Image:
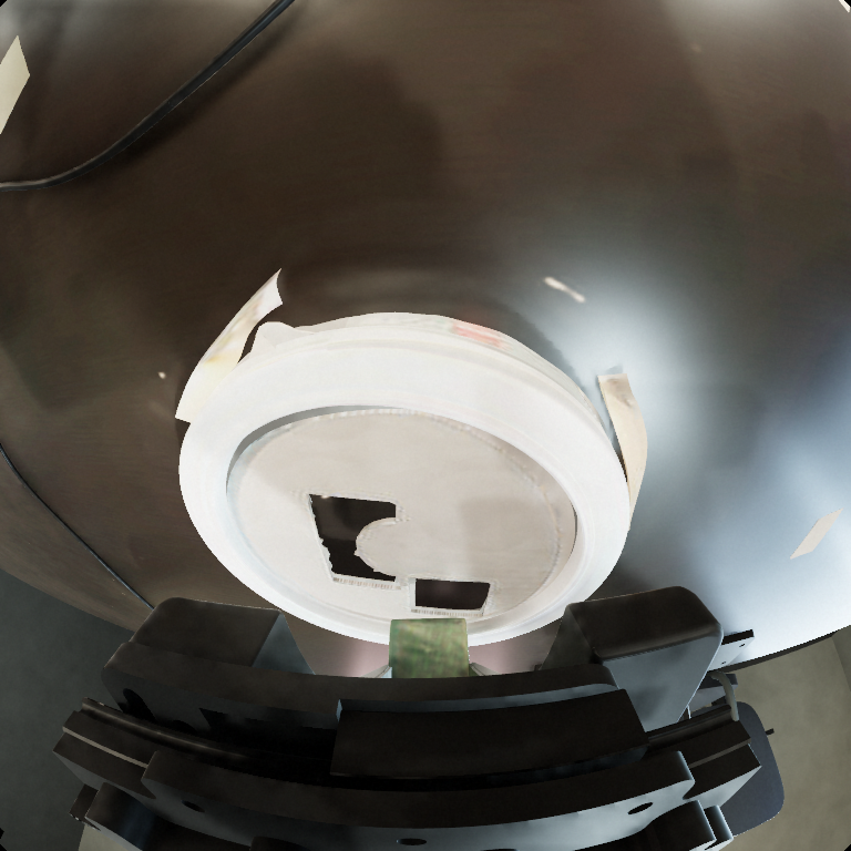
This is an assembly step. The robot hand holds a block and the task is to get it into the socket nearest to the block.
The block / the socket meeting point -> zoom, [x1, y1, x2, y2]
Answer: [310, 500, 550, 740]
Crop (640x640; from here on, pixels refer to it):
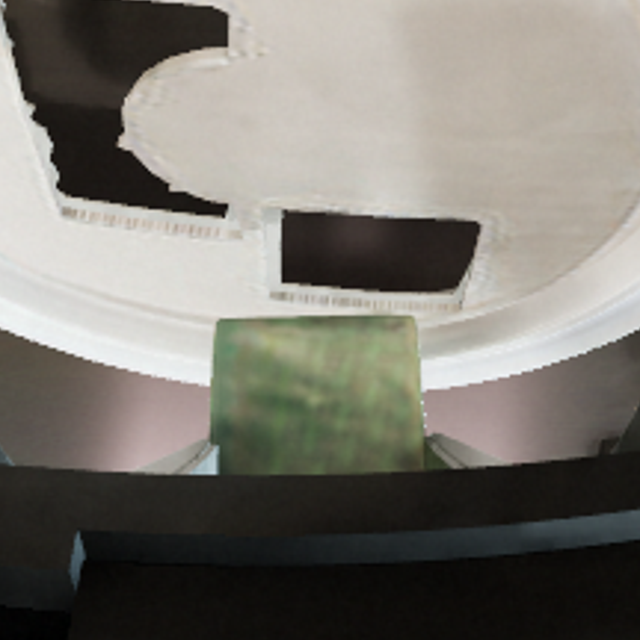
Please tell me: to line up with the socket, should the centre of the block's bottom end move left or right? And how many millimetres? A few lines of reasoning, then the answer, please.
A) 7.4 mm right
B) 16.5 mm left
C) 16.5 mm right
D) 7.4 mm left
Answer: Leading end at (317, 345), socket at (369, 265)
Gap along the axis ≈ 22.2 mm
Pushed straight in, it lands at (329, 228)
Its miss has a component of 43.0 px left
Scale that way ≈ 5.84 px/mm
Offset = 43.0 / 5.84 = 7.4 mm
Answer: A
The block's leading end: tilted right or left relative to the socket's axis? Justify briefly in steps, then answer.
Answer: Leading end at (317, 345)
20 mm back along its center line: (319, 465)
If it were straight, that would be at (305, 461)
The difference has a component of 14.0 px right
At about 6.82 px/mm, that's 14.0 / 6.82 = 2.1 mm
Its back end leans asin(2.1 / 20) = 6° that way, so its leading end points left
Answer: Left
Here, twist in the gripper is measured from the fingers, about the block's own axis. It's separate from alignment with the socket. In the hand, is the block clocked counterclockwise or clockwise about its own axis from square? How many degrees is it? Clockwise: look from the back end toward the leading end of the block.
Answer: Counterclockwise, 1 degree
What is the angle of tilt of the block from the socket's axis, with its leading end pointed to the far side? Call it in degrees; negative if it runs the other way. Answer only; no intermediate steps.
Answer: -5
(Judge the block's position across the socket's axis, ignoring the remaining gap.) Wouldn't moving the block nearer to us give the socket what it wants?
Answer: No
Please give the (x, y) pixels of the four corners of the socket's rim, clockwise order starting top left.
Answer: (261, 207), (485, 220), (463, 312), (269, 301)
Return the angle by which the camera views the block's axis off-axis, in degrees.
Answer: 70 degrees
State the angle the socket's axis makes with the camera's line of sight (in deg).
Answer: 61 degrees
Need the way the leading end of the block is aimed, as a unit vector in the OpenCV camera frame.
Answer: [-0.01, -0.67, 0.74]
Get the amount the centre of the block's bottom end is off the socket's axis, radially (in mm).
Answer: 13.8 mm
